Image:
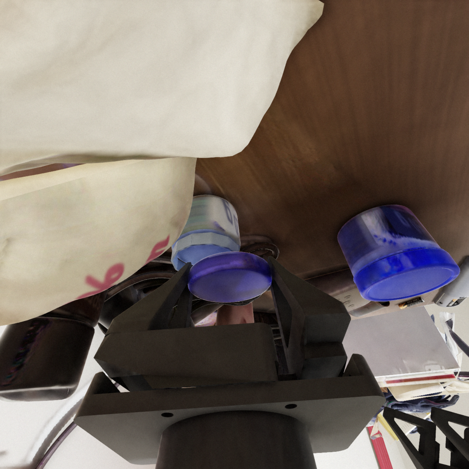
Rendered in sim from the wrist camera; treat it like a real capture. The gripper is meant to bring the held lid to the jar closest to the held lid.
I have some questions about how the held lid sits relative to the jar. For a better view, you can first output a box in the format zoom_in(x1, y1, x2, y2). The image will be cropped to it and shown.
zoom_in(140, 140, 330, 330)
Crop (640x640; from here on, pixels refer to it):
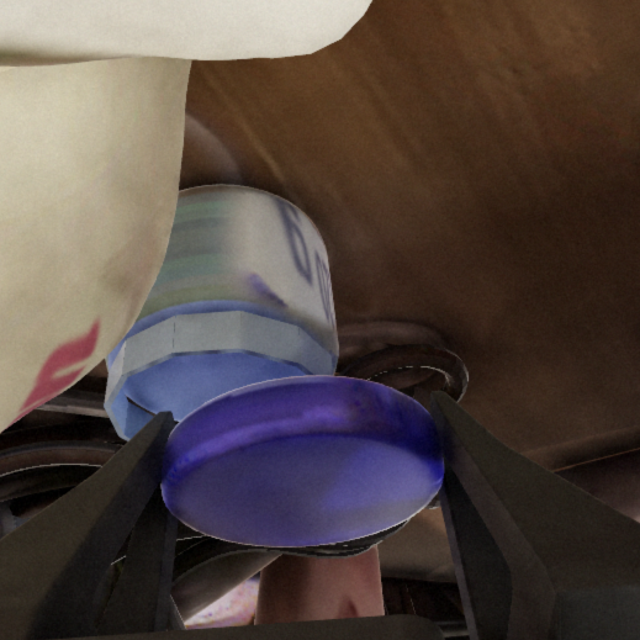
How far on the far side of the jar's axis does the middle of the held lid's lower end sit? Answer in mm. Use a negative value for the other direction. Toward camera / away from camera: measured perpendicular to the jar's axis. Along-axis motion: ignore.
-5
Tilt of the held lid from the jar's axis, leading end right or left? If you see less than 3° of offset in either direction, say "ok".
ok
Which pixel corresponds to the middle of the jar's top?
(222, 414)
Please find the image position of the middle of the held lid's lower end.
(304, 443)
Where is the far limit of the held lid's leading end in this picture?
(299, 498)
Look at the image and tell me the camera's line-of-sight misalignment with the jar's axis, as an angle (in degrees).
60
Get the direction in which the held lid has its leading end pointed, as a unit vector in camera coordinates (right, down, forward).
[-0.06, -0.78, 0.62]
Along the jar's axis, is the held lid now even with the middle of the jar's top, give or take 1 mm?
no
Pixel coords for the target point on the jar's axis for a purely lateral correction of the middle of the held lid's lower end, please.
(221, 455)
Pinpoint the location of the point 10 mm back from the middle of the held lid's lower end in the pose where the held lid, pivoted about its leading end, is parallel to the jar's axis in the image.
(306, 484)
